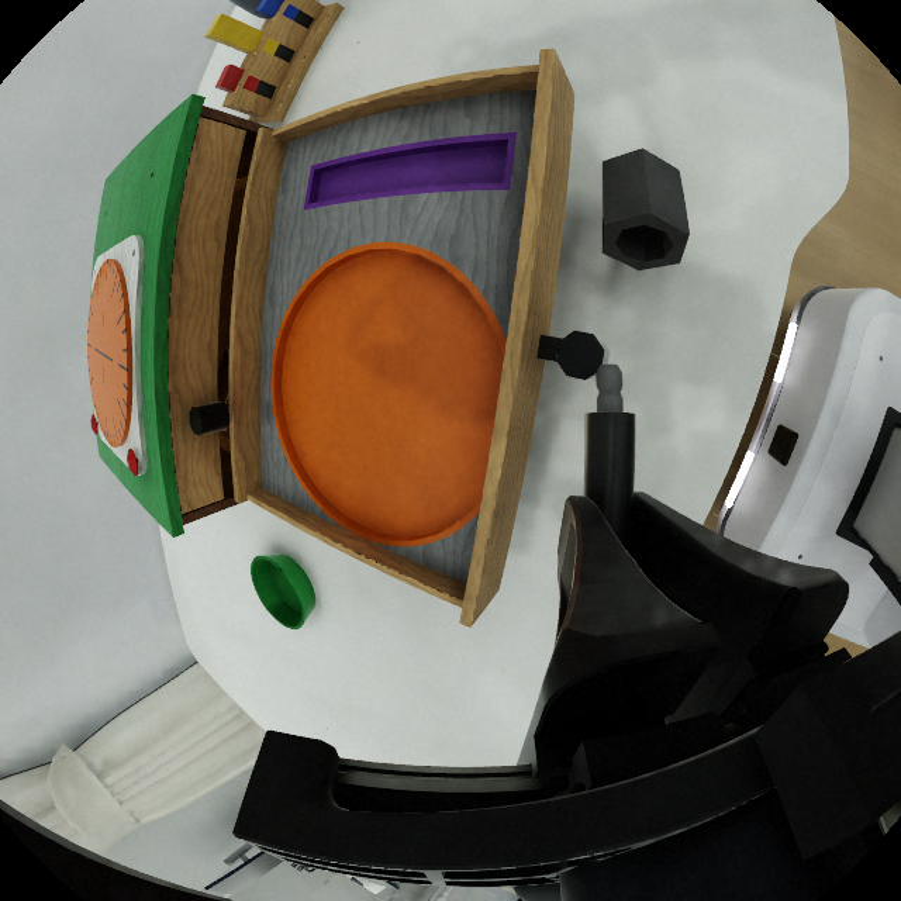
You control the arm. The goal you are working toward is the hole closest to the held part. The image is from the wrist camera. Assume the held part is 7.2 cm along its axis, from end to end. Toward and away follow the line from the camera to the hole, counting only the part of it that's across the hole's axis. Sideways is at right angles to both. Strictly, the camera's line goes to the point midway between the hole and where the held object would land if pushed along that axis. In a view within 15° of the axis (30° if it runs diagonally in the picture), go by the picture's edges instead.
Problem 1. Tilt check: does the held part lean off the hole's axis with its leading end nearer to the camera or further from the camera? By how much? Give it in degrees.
Nearer, 12.9°
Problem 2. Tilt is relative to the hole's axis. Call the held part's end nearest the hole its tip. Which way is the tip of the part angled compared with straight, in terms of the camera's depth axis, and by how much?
Toward the camera, 12.9°
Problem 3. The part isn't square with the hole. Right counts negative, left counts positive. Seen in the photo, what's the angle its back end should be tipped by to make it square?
6.0°
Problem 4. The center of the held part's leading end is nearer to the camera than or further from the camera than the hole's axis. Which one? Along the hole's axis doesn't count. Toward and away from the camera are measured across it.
Further
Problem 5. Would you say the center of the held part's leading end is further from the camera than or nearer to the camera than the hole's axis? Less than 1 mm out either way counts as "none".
Further
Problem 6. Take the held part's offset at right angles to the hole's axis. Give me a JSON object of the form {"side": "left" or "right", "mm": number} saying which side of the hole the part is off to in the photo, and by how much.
{"side": "left", "mm": 10}
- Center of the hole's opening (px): [644, 244]
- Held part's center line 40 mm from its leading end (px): [608, 502]
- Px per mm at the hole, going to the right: 3.0
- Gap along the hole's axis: 43 mm
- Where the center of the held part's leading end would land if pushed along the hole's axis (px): [613, 249]
